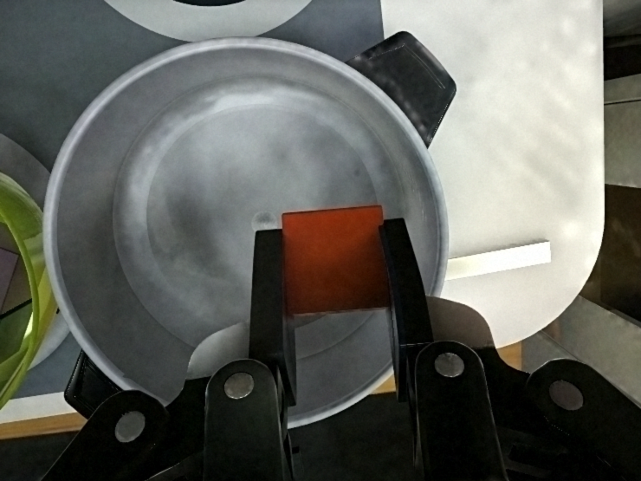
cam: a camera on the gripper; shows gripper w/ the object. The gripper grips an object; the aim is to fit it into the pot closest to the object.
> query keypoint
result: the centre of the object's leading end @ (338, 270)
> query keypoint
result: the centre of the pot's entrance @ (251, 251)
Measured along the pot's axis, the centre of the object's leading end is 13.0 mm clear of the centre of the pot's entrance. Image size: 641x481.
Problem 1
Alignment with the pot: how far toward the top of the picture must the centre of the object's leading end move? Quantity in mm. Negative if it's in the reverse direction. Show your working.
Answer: Leading end at (338, 270), pot at (251, 251)
Gap along the axis ≈ 13.0 mm
Pushed straight in, it lands at (334, 260)
Its miss has a component of 10.2 px toward the bottom of the picture
Scale that way ≈ 3.15 px/mm
Offset = 10.2 / 3.15 = 3.2 mm
Answer: 3.2

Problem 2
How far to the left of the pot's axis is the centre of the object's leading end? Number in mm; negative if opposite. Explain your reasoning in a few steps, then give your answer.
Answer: Leading end at (338, 270), pot at (251, 251)
Gap along the axis ≈ 13.0 mm
Pushed straight in, it lands at (334, 260)
Its miss has a component of 82.9 px to the right
Scale that way ≈ 3.23 px/mm
Offset = 82.9 / 3.23 = 25.7 mm
Answer: -25.7

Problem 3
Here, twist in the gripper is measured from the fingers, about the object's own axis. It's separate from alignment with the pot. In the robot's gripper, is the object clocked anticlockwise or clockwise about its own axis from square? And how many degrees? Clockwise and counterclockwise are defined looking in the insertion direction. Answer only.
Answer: 1° clockwise

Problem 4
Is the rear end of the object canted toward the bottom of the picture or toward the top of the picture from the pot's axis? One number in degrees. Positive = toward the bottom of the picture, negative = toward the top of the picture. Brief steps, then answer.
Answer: Leading end at (338, 270)
20 mm back along its center line: (336, 261)
If it were straight, that would be at (344, 289)
The difference has a component of 27.4 px toward the top of the picture
At about 3.94 px/mm, that's 27.4 / 3.94 = 7.0 mm
Its rear end leans asin(7.0 / 20) = 20° that way, so its leading end points toward the bottom of the picture
Answer: -20

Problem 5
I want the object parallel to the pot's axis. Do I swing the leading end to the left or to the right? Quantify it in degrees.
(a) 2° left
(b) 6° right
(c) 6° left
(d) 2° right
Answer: c

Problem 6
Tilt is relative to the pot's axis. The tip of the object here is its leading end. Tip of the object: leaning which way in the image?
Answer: Right

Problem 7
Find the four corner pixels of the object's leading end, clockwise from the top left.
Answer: (293, 231), (377, 224), (384, 309), (298, 316)

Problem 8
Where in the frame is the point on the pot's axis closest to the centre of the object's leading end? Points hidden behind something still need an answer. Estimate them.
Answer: (247, 260)
